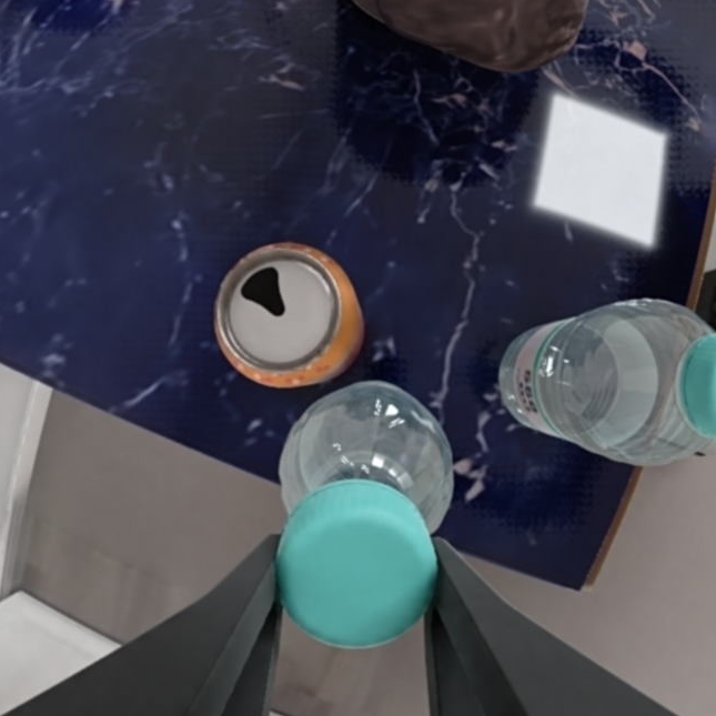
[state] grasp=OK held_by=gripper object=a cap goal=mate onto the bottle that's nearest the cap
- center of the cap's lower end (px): (355, 550)
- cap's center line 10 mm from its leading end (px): (355, 569)
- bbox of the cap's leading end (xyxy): [280, 479, 428, 614]
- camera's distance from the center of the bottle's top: 15.2 cm
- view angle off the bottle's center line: 14 degrees
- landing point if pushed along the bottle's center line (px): (361, 508)
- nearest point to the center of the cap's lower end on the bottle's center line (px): (354, 550)
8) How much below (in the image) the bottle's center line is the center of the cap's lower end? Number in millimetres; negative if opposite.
0.0
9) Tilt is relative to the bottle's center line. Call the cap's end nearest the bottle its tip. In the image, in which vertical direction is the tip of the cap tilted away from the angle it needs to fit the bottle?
Up
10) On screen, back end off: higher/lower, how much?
Lower, 4°
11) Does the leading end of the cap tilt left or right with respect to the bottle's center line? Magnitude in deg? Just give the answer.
4 degrees left
